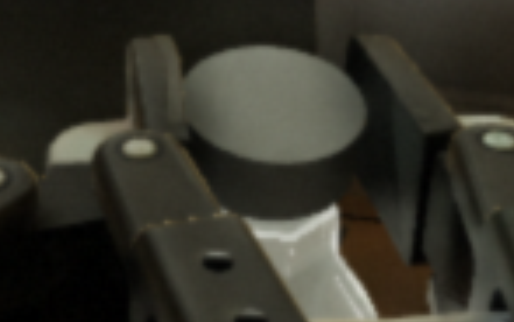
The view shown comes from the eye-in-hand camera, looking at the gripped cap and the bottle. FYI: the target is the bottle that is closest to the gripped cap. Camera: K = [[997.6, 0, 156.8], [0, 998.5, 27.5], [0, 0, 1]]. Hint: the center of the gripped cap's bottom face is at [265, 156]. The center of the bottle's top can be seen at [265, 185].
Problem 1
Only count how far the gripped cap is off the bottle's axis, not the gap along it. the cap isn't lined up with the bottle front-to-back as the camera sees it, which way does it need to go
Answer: forward, toward the camera
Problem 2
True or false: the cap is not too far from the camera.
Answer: False
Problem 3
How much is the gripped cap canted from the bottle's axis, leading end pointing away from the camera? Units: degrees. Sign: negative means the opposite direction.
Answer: -1
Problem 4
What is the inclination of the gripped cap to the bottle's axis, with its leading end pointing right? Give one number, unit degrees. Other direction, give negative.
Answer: 0
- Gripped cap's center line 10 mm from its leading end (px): [271, 109]
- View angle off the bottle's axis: 46 deg
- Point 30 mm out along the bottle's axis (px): [284, 36]
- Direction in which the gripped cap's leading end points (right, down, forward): [-0.03, 0.82, 0.56]
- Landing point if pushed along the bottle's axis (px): [264, 165]
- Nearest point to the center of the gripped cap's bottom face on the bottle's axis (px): [266, 177]
